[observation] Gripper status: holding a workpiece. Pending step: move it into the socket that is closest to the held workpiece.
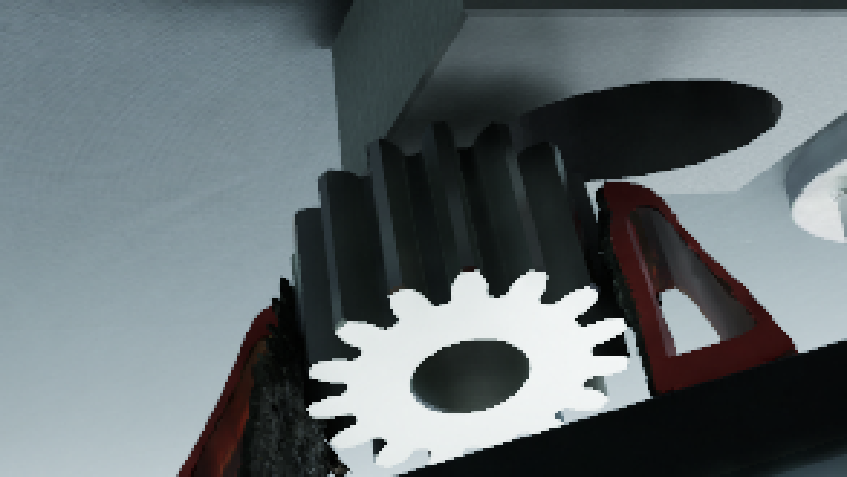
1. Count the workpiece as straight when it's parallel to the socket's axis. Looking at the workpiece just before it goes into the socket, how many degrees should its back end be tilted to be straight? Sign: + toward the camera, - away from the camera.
-25°
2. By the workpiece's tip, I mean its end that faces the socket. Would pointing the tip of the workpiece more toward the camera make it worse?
No
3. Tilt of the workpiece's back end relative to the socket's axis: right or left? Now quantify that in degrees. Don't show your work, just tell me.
6° right
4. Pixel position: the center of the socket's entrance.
(632, 135)
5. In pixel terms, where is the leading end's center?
(440, 227)
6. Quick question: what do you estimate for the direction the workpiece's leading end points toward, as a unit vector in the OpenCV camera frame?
[-0.18, -0.63, 0.75]
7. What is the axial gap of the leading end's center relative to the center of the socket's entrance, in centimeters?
1.06
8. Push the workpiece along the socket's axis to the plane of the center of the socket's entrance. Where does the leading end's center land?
(433, 156)
